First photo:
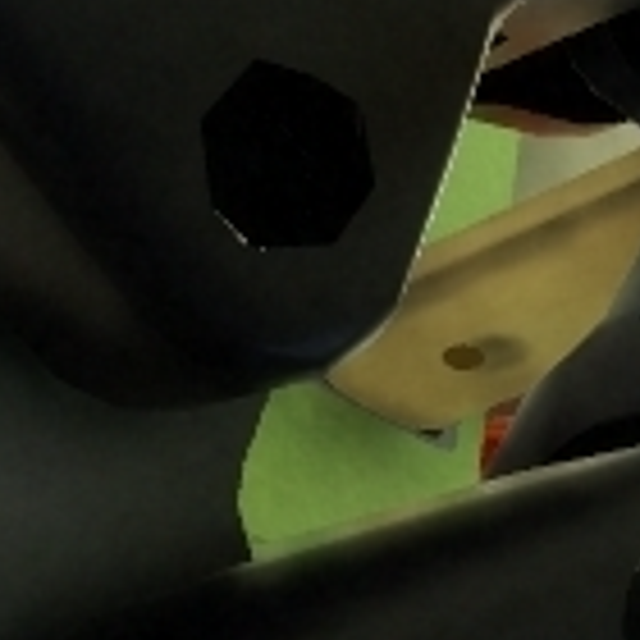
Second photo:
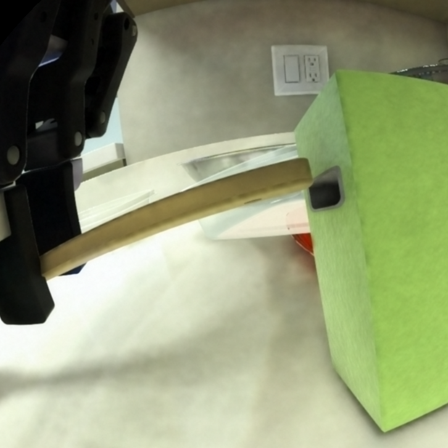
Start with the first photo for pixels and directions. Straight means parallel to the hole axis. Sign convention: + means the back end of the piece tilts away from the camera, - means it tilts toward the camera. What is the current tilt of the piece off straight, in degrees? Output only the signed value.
+7
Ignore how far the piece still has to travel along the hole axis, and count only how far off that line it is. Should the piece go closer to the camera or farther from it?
Farther
